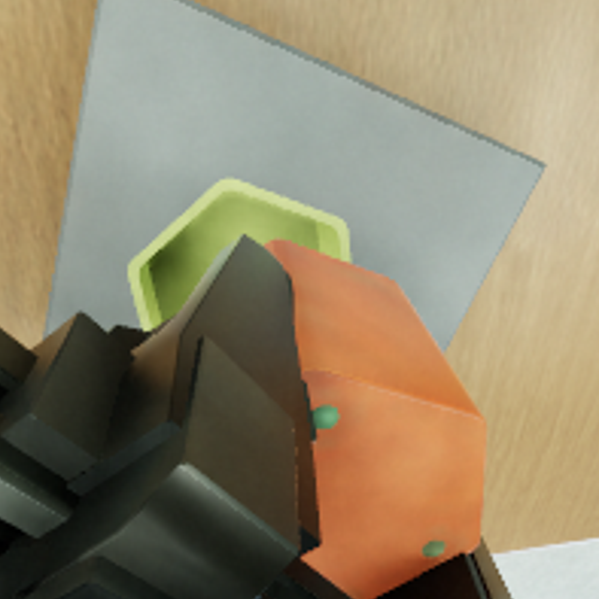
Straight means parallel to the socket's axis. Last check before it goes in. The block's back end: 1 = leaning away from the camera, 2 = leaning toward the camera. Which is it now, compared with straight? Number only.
2
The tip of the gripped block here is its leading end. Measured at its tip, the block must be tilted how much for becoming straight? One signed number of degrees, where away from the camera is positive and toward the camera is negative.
-2°
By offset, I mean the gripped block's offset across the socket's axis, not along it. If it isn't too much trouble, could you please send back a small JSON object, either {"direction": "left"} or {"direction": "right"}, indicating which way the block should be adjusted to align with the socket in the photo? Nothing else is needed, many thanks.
{"direction": "left"}
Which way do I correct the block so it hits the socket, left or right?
left
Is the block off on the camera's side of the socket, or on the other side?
the other side
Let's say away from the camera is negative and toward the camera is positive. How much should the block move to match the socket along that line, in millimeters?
+1.2 mm
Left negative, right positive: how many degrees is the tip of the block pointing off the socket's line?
4°
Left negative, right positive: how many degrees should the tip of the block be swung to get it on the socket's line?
-4°
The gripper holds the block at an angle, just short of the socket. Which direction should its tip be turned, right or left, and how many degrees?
Left, 4 degrees
